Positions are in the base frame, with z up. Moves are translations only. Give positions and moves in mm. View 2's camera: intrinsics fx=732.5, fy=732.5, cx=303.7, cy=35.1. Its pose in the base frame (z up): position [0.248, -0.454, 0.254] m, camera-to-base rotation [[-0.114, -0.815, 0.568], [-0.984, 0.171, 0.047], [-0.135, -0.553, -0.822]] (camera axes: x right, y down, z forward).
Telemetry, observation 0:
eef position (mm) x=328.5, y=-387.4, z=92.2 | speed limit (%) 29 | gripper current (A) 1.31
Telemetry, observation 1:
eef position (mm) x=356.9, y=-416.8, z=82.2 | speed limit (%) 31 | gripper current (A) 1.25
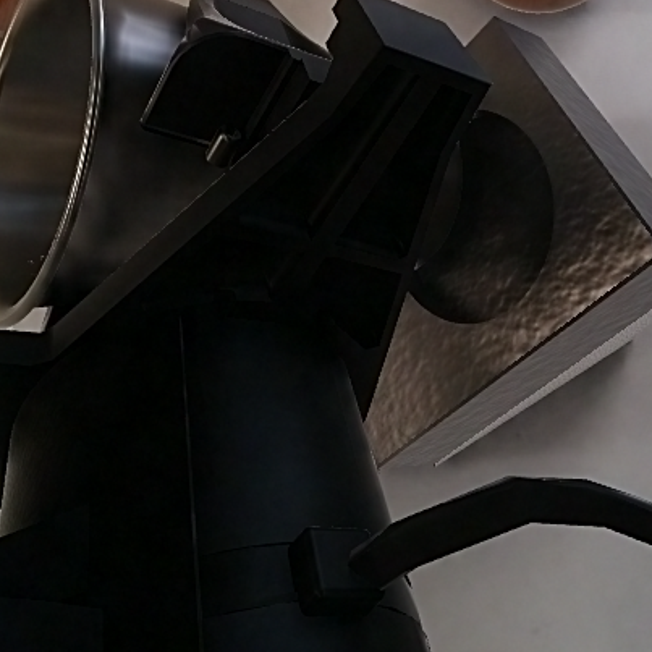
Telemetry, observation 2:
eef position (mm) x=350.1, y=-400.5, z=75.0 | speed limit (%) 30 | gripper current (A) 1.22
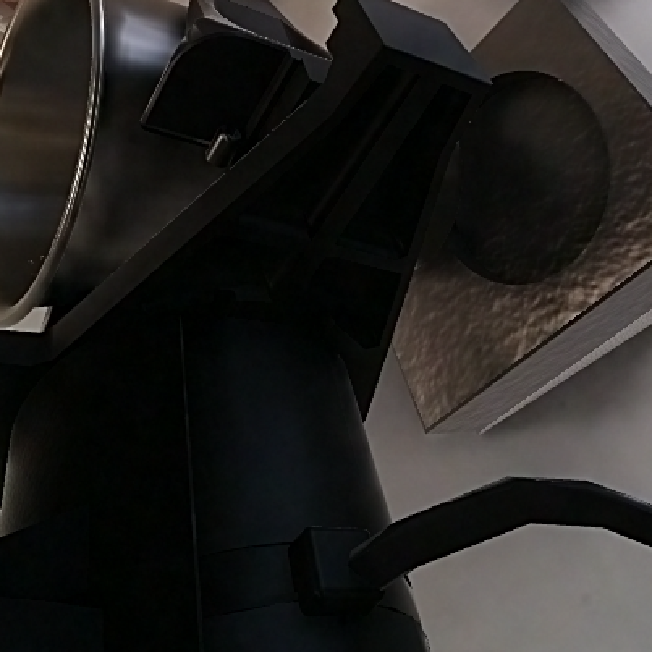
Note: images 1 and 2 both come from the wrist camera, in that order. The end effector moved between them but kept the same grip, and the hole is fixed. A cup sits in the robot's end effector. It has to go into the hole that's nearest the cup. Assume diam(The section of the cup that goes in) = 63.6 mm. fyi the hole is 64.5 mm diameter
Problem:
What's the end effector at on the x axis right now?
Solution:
350.1 mm
